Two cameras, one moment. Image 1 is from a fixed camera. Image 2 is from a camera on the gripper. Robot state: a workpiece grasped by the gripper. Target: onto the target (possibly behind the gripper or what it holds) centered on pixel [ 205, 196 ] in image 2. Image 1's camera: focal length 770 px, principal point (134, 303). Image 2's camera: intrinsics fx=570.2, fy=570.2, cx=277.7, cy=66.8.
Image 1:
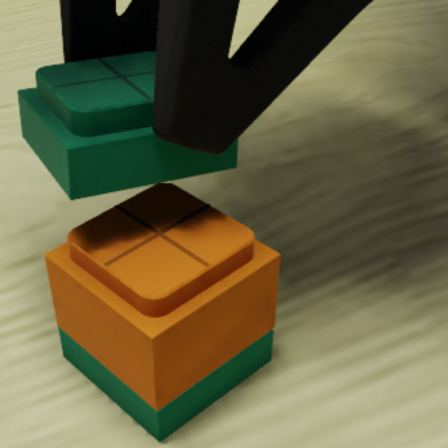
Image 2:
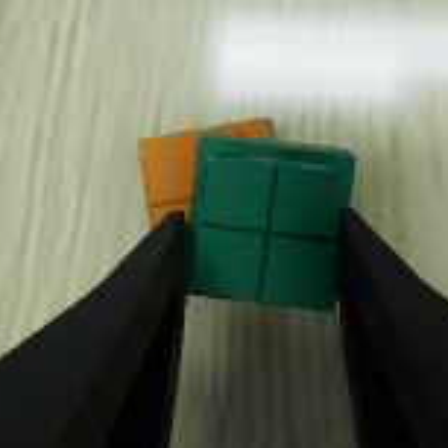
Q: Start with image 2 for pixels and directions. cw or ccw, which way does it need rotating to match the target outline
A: ccw
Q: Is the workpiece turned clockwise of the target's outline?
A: Yes.
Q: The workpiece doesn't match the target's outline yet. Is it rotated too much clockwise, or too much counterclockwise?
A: It's rotated too much clockwise.
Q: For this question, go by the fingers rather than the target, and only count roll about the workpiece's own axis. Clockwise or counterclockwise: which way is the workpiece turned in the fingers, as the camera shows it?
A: clockwise
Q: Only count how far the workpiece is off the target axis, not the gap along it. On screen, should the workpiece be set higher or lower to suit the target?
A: higher
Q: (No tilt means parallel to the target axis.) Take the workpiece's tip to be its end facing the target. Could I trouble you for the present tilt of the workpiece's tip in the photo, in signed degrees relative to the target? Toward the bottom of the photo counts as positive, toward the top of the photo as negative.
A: -6°
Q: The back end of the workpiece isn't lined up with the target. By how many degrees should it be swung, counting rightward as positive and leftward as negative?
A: -6°
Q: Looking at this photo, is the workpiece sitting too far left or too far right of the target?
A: It's sitting too far right.
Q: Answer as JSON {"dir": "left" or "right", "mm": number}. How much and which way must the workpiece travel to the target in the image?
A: {"dir": "left", "mm": 15.5}
